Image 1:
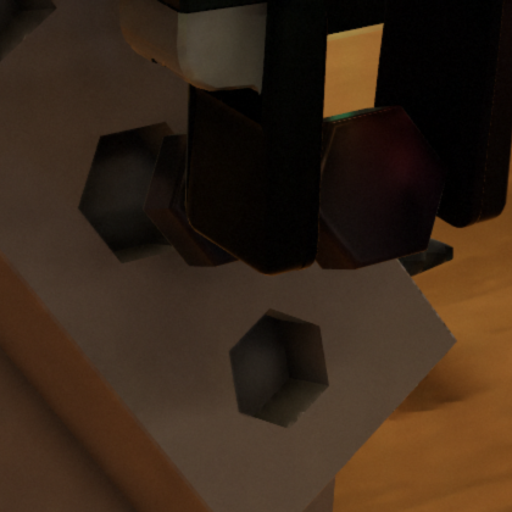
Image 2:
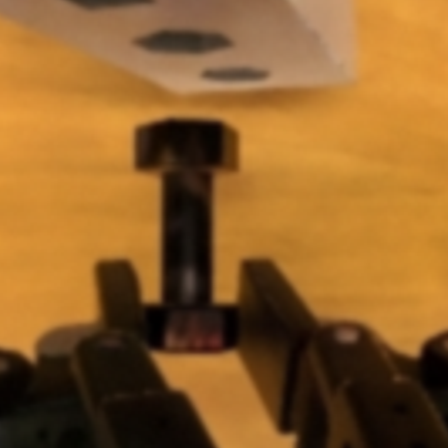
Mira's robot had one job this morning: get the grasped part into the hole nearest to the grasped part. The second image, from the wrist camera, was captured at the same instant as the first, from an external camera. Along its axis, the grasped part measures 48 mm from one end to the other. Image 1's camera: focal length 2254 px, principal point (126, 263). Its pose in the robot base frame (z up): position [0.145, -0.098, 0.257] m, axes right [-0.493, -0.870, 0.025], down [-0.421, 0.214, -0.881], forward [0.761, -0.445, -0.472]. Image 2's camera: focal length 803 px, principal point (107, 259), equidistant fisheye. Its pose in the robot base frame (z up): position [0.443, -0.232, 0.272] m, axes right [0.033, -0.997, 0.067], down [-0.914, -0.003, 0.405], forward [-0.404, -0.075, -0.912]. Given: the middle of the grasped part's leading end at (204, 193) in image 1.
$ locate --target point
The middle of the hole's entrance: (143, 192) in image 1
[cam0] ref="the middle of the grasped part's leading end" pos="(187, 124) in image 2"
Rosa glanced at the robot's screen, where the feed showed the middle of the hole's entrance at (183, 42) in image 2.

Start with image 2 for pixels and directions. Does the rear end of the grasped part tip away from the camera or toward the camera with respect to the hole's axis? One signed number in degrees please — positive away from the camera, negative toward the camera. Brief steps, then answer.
If it were straight, the grasped part would be seen about 82° from end-on
It's seen about 79° from end-on
Its rear end leans 82 - 79 = 3° toward the camera, so its leading end points away from the camera
=> -3
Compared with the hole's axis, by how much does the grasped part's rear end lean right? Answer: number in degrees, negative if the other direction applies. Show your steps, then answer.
Leading end at (187, 124)
30 mm back along its center line: (187, 264)
If it were straight, that would be at (186, 264)
The difference has a component of 0.3 px right
At about 4.69 px/mm, that's 0.3 / 4.69 = 0.1 mm
Its rear end leans asin(0.1 / 30) = 0° that way
=> 0
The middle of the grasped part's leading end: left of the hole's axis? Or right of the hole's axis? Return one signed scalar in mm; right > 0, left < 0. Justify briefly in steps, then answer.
Leading end at (187, 124), hole at (183, 42)
Gap along the axis ≈ 18.2 mm
Pushed straight in, it lands at (187, 42)
Its miss has a component of 3.5 px right
Scale that way ≈ 4.59 px/mm
Offset = 3.5 / 4.59 = 0.8 mm
=> +0.8
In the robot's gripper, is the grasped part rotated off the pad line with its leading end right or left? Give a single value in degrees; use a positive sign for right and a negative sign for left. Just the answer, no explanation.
+2
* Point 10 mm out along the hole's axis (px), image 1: (174, 194)
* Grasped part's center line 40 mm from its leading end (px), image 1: (347, 188)
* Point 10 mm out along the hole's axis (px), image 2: (183, 87)
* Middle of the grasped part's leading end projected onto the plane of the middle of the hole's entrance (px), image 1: (147, 189)
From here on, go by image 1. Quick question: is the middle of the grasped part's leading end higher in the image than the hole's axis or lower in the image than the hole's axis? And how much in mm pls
Higher, 0.5 mm
